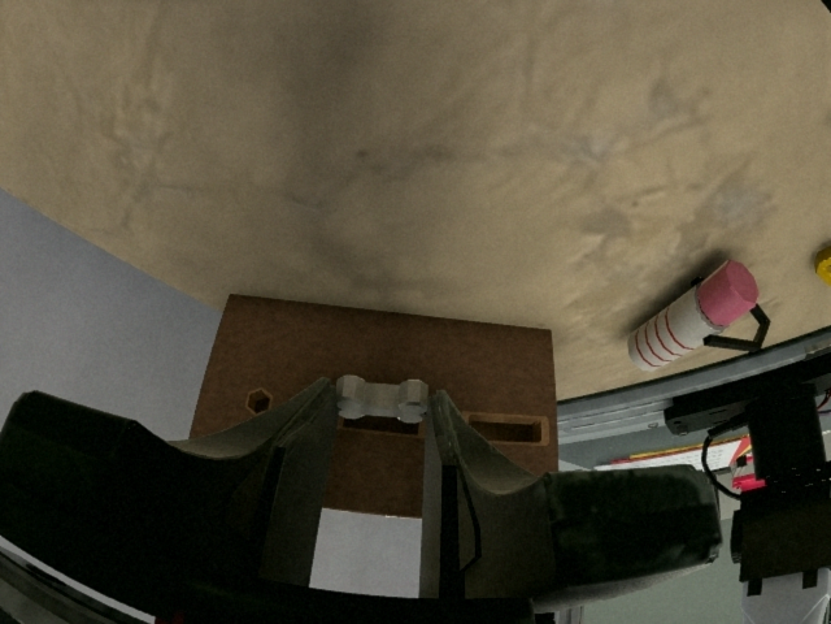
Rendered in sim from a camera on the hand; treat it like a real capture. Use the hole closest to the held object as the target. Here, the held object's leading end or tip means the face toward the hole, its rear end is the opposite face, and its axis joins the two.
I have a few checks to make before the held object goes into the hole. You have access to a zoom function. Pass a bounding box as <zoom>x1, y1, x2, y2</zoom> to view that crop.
<zoom>280, 340, 440, 500</zoom>
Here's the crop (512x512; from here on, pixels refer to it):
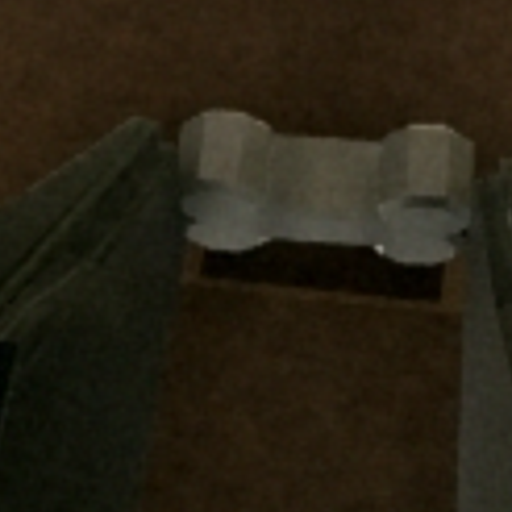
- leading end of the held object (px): (324, 221)
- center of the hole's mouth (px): (323, 249)
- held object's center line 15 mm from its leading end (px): (324, 164)
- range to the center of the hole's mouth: 16.8 cm
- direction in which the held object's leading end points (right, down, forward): [-0.08, 0.62, 0.78]
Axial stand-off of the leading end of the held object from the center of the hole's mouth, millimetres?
Can't tell exactly when looking along the axis: about 9 to 27 mm. A look from the side would help.
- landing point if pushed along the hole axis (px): (322, 252)
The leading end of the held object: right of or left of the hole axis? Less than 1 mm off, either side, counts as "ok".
ok
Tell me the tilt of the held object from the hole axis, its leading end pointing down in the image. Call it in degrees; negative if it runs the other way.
+9
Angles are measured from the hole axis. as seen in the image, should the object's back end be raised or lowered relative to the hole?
it should be lowered.
